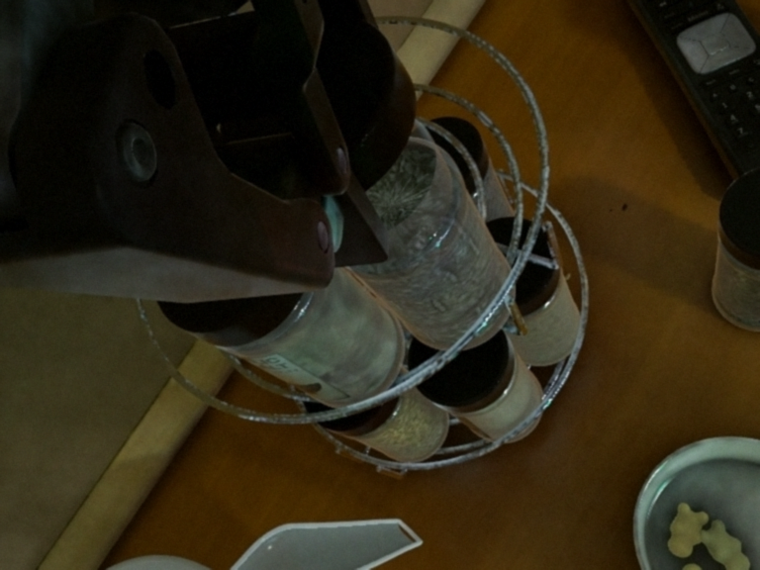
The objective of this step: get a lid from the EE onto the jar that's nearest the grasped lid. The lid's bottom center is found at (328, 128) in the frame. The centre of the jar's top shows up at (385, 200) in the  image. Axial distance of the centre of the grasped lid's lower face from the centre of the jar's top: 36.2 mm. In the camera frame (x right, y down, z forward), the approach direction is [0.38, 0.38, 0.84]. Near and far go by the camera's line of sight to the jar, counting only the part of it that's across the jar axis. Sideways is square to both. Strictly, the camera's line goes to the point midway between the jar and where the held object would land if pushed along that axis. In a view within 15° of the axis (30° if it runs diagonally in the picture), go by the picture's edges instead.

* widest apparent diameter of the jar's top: 155 px
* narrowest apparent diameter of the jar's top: 122 px
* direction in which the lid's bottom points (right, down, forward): [0.42, 0.36, 0.83]
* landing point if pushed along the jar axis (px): (385, 203)
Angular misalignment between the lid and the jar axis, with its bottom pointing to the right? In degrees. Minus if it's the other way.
+3
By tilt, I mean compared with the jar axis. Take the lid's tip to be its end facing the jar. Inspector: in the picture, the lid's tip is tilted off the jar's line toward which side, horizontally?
Right
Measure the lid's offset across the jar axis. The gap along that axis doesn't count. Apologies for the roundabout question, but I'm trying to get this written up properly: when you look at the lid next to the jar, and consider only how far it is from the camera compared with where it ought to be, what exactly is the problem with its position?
It's too close to the camera
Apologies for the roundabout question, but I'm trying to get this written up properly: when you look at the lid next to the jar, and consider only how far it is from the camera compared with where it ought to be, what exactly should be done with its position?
Move it farther from the camera
